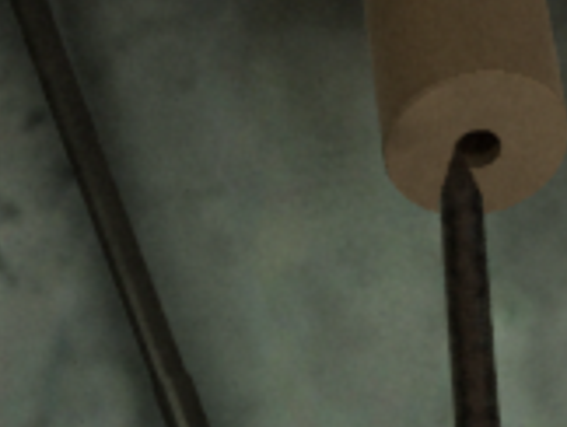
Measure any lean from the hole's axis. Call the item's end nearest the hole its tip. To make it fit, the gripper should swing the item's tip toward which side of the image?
Left
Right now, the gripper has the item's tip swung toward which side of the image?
Right
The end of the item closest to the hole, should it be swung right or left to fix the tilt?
It should be swung left.
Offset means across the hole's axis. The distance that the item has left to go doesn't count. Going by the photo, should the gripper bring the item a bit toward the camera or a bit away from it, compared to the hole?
A bit away from the camera, 4.7 mm.
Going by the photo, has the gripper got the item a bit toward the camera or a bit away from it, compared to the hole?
A bit toward the camera, 4.7 mm.
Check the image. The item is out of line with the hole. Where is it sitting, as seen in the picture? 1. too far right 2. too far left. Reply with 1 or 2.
2
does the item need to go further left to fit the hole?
no
